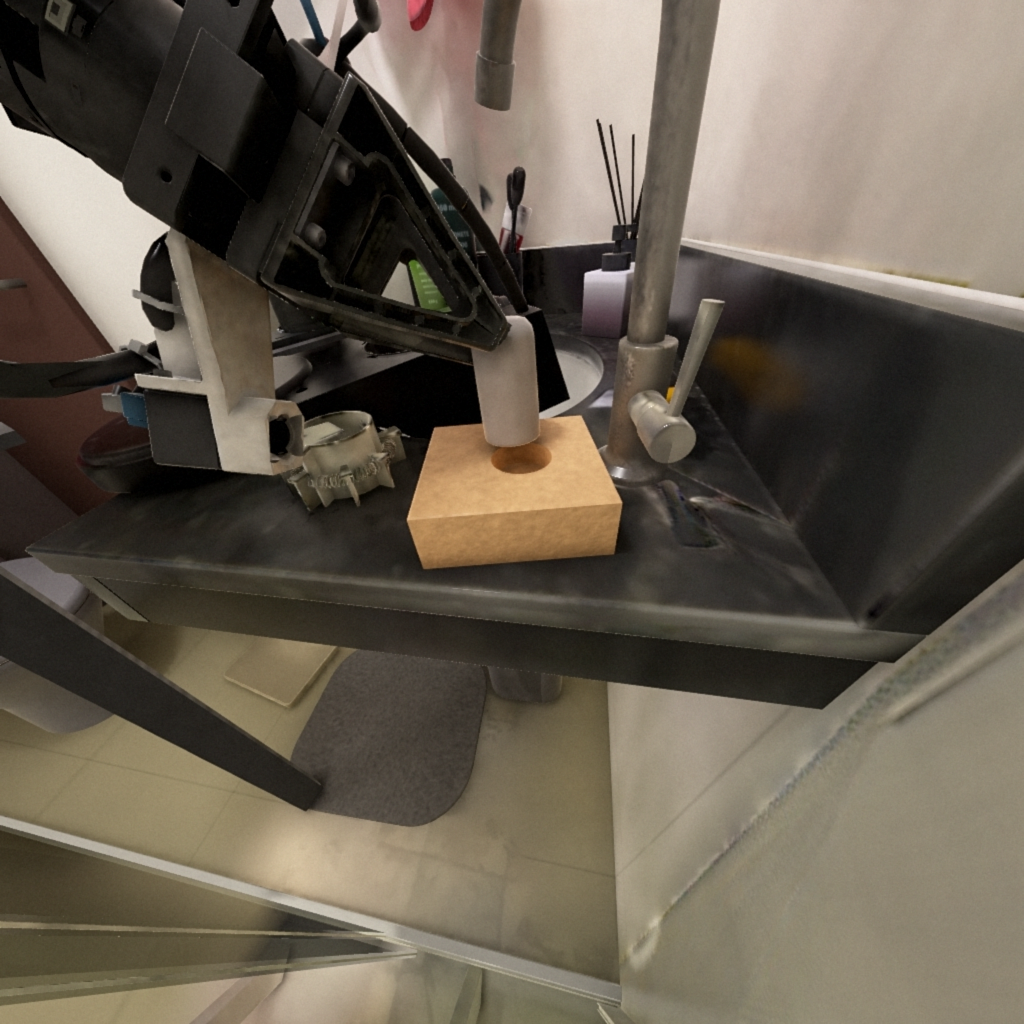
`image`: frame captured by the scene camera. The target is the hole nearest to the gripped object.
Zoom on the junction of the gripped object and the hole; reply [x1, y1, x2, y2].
[400, 310, 600, 510]
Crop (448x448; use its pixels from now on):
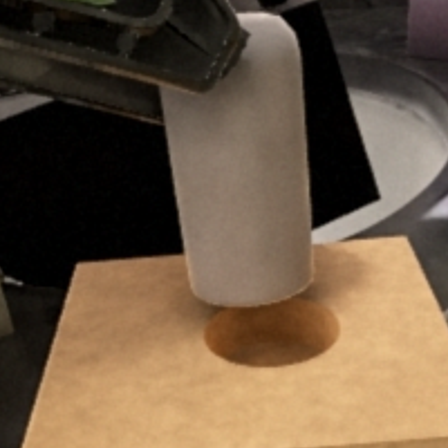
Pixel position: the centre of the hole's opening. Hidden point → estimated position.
(271, 329)
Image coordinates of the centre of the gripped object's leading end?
(252, 284)
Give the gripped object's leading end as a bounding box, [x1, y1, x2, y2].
[192, 262, 314, 309]
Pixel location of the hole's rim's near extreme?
(274, 367)
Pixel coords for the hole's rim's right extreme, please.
(340, 324)
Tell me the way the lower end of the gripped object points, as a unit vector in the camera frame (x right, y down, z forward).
[0.11, 0.83, 0.55]
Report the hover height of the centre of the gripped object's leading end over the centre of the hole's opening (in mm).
2.7 mm
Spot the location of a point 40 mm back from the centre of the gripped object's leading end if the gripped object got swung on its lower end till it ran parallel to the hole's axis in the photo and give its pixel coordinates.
(239, 103)
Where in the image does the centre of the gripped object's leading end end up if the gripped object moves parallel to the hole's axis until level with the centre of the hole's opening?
(253, 294)
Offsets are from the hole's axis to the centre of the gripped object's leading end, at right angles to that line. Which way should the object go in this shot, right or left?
It should go right.
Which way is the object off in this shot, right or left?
It's off to the left.
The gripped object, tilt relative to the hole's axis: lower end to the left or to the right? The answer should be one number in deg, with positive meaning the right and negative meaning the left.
2
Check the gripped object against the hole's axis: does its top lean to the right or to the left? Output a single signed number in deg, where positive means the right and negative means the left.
-2
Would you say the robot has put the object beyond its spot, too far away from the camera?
Yes
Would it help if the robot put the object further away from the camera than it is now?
No
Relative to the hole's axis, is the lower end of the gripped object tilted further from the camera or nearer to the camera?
Nearer
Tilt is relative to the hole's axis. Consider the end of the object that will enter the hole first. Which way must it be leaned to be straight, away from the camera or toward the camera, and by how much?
Away from the camera, 6°
